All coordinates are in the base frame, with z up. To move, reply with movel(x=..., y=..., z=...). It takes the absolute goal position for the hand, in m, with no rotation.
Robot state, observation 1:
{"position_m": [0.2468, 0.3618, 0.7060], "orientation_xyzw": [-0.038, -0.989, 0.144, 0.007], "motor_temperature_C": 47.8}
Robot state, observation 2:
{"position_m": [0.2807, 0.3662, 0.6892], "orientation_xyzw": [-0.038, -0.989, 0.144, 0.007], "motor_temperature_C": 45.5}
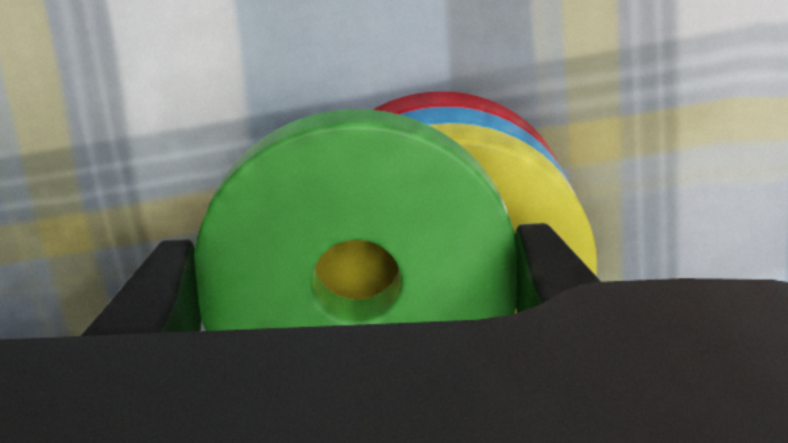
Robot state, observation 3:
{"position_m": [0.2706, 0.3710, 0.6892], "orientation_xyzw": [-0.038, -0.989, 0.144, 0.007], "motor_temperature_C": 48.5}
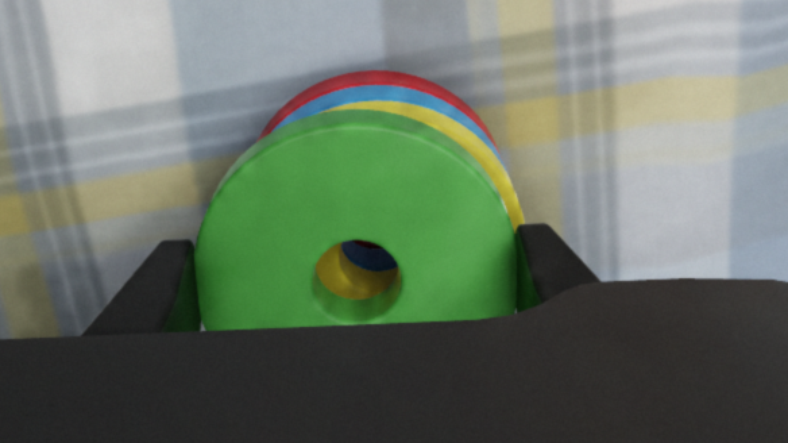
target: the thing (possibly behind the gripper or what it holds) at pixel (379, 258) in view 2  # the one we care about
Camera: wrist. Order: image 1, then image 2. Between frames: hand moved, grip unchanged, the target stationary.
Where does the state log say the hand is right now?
[0.2706, 0.3710, 0.6892]

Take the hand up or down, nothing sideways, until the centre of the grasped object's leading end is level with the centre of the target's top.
movel(x=0.2706, y=0.3710, z=0.6826)

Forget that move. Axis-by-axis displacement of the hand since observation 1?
[0.0238, 0.0092, -0.0168]

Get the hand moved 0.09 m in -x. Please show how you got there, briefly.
Now at [0.2706, 0.3710, 0.6892]
Move by [-0.0900, 0.0000, 0.0000]
x: 0.2706 - 0.0900 = 0.1806
y: 0.3710 + 0.0000 = 0.3710
z: 0.6892 + 0.0000 = 0.6892
Answer: movel(x=0.1806, y=0.3710, z=0.6892)

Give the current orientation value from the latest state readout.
[-0.038, -0.989, 0.144, 0.007]
